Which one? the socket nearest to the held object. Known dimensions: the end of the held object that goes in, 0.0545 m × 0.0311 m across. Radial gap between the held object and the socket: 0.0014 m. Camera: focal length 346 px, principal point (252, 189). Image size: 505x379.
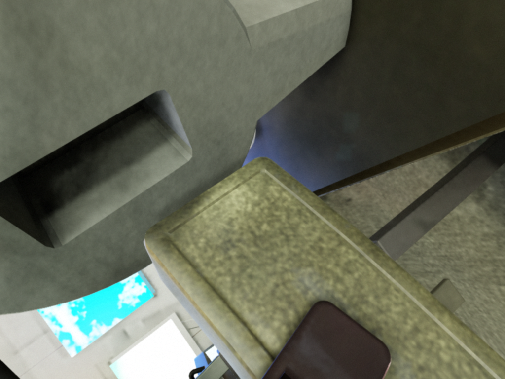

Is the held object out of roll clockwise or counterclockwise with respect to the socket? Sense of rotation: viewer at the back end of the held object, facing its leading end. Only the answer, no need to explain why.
Clockwise
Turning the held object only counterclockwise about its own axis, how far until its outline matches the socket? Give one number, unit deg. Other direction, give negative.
+8
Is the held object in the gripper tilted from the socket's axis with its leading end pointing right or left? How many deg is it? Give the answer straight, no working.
Left, 1°
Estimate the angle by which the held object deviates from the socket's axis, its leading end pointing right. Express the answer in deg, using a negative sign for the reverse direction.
-1
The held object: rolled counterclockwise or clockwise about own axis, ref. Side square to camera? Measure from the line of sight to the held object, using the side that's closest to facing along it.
Clockwise
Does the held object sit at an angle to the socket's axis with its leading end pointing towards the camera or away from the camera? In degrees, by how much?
Towards, 4°
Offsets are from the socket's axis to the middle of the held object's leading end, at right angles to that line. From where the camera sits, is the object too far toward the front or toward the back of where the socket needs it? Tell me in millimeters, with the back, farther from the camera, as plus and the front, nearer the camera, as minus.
+27.9 mm
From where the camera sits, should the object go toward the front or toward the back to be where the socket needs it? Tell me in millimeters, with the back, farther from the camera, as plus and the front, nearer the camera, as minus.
-27.9 mm
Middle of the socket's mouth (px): (107, 173)
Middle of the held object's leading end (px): (209, 210)
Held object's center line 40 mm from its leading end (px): (285, 292)
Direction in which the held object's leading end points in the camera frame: [-0.65, -0.62, 0.43]
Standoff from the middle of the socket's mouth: 17.1 mm
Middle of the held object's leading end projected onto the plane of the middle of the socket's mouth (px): (184, 182)
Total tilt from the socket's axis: 4°
